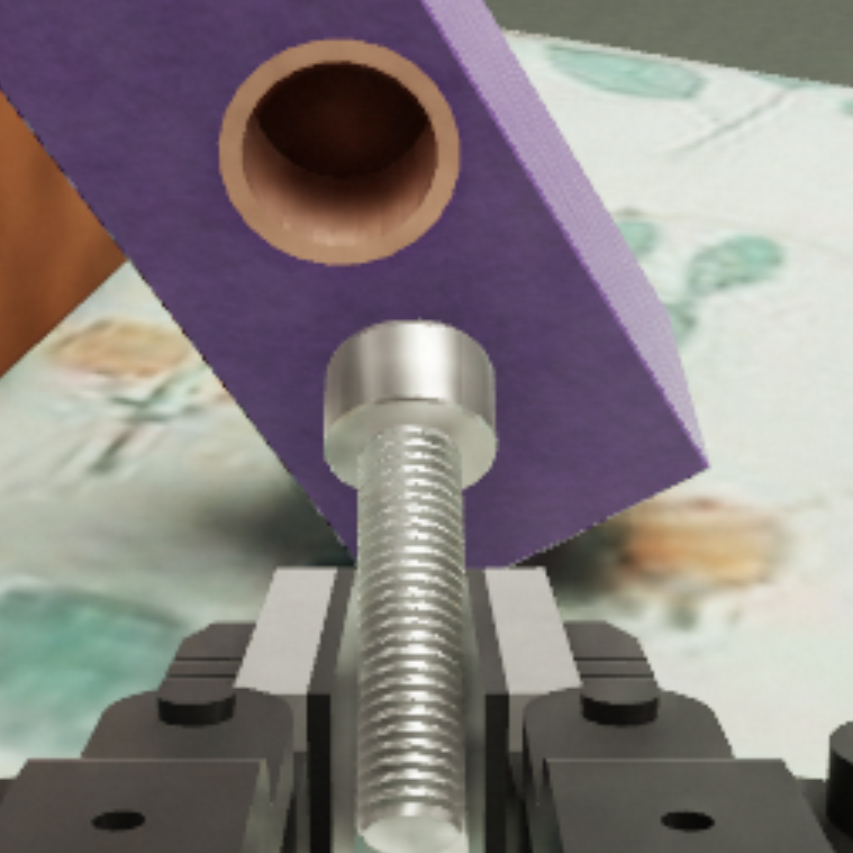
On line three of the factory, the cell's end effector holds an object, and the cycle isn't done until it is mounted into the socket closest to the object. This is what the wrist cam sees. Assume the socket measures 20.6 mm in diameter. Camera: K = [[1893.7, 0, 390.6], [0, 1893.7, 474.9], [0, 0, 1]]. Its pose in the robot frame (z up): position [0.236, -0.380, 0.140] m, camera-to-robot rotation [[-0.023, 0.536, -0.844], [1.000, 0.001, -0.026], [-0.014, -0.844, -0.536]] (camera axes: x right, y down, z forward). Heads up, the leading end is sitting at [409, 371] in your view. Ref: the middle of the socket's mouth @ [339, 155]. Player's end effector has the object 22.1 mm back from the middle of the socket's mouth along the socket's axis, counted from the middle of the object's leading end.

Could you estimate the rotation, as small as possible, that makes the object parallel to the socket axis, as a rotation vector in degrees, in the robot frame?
[1, -21, 1]
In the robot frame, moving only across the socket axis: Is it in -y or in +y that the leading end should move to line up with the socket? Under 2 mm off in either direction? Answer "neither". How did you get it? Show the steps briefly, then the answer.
Move right ≈ -7.3 mm, along [-0.03, 1.00, -0.02]
Move away from the camera ≈ -13.5 mm, along [0.00, -0.02, -1.00]
y: -7.3 × 1.0 + -13.5 × -0.02 = -7.0 mm
So: -y
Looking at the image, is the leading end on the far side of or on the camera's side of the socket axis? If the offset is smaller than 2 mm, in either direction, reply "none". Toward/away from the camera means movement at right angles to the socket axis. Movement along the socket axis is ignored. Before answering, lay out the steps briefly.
Leading end at [409, 371], socket at [339, 155]
Gap along the axis ≈ 22.1 mm
Pushed straight in, it lands at [407, 272]
Its miss has a component of 115.7 px away from the camera
Scale that way ≈ 8.54 px/mm
Offset = 115.7 / 8.54 = 13.5 mm
So: Far side
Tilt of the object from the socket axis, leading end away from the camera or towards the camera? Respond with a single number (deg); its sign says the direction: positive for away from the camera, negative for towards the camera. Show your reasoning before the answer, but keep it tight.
Leading end at [409, 371]
50 mm back along its center line: [411, 830]
If it were straight, that would be at [418, 687]
The difference has a component of 170.5 px away from the camera
At about 9.48 px/mm, that's 170.5 / 9.48 = 18.0 mm
Its rear end leans asin(18.0 / 50) = 21° that way, so its leading end points towards the camera
So: -21
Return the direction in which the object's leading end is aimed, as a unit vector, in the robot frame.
[-0.93, -0.01, 0.36]
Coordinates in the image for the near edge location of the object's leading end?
[411, 315]
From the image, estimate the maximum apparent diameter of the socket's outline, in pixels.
197
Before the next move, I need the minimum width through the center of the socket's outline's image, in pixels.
183
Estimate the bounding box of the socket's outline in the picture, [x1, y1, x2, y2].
[241, 61, 437, 244]
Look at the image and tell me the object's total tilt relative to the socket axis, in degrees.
21
